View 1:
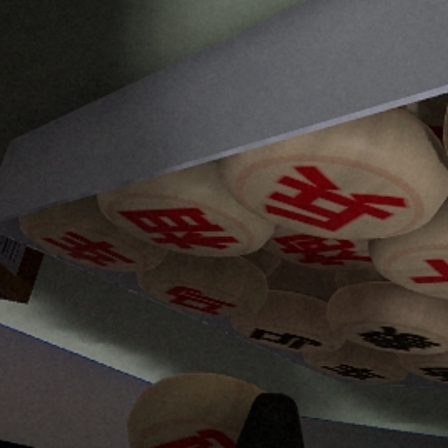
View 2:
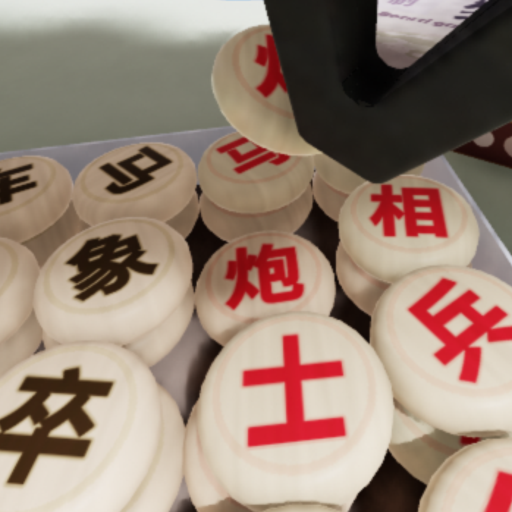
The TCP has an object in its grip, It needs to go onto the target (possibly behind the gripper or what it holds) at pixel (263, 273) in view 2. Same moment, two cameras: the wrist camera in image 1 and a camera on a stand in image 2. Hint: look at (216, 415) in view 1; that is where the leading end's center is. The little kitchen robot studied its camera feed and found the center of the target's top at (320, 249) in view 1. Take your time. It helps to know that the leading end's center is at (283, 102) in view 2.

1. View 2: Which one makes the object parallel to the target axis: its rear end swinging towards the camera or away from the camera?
away
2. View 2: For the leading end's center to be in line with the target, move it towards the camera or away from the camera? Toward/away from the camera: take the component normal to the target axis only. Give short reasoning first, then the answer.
View 2: leading end at (283, 102), target at (263, 273)
View 1: leading end at (216, 415), target at (320, 249)
Let g be the gap along the axis, d the offset away from view 2's camera, and s the offset to the right in view 2
s ≈ 6.6 mm
In view 2 it looks 28.1 mm out along the axis: 0.68 g + 0.73 d - 0.04 s = 28.1
In view 1 it looks -12.1 mm across the axis (right is positive): -0.79 d - 0.61 s = -12.1
Solving: g = 30.7 mm, d = 10.2 mm
Final answer: towards
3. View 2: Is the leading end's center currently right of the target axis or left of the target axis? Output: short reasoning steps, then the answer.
Leading end at (283, 102), target at (263, 273)
Gap along the axis ≈ 30.8 mm
Pushed straight on, it lands at (293, 231)
Its miss has a component of 33.5 px right
Scale that way ≈ 5.06 px/mm
Offset = 33.5 / 5.06 = 6.6 mm
Final answer: right
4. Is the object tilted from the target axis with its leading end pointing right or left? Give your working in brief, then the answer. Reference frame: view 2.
Leading end at (283, 102)
10 mm back along its center line: (301, 61)
If it were straight, that would be at (279, 49)
The difference has a component of 19.8 px right
At about 6.06 px/mm, that's 19.8 / 6.06 = 3.3 mm
Its rear end leans asin(3.3 / 10) = 19° that way, so its leading end points left
Final answer: left
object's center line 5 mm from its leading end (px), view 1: (211, 443)
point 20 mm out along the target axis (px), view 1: (302, 362)
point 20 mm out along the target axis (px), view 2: (253, 190)
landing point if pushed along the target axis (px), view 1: (252, 240)
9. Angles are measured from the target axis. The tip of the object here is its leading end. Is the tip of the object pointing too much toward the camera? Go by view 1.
No
